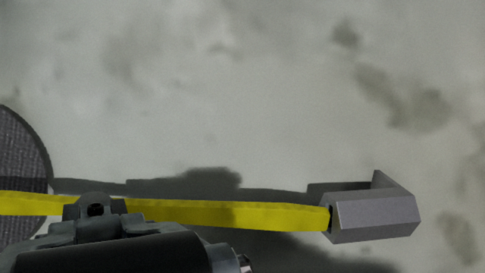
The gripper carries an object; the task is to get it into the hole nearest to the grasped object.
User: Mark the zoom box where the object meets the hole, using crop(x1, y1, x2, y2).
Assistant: crop(250, 133, 390, 273)
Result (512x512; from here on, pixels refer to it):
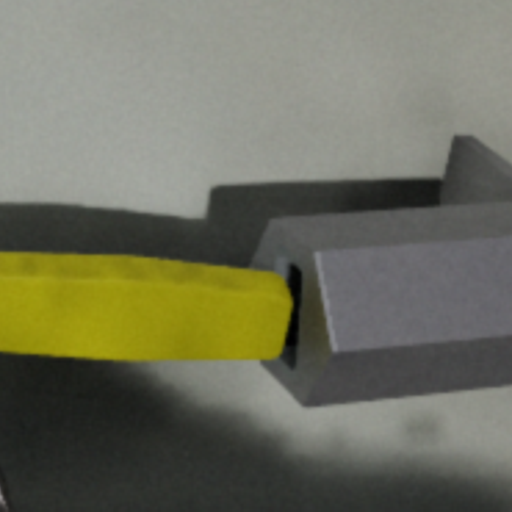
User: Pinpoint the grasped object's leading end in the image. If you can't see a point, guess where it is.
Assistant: (283, 316)
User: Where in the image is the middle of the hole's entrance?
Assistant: (285, 311)
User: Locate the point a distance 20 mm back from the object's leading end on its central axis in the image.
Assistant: (131, 308)
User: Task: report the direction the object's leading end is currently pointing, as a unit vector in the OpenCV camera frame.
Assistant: [1.00, 0.07, 0.06]
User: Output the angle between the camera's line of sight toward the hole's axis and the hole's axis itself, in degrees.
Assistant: 64°
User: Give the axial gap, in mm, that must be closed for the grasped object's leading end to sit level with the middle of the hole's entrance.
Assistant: 2.1 mm
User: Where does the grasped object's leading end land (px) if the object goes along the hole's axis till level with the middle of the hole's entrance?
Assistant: (298, 315)
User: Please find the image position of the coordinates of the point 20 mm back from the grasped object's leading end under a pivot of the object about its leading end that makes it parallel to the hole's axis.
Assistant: (138, 329)
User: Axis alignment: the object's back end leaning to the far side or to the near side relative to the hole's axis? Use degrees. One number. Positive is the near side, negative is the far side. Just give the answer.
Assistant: -8
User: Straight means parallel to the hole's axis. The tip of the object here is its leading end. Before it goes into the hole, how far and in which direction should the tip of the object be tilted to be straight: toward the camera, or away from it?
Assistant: 8° away from the camera
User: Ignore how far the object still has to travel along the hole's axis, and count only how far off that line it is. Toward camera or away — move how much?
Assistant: 3.4 mm away from the camera.
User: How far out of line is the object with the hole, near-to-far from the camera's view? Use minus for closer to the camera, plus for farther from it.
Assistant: -3.4 mm
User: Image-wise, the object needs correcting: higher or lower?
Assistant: Higher
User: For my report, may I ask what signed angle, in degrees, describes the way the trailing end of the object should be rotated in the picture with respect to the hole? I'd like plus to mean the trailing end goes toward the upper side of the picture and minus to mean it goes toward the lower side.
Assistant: -8°
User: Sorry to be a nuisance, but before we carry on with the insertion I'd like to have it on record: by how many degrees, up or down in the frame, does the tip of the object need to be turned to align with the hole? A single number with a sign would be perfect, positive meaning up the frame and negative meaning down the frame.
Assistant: +8°
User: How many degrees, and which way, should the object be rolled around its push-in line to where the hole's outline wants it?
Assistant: 13° counterclockwise.
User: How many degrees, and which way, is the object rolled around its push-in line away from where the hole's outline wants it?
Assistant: 13° clockwise.
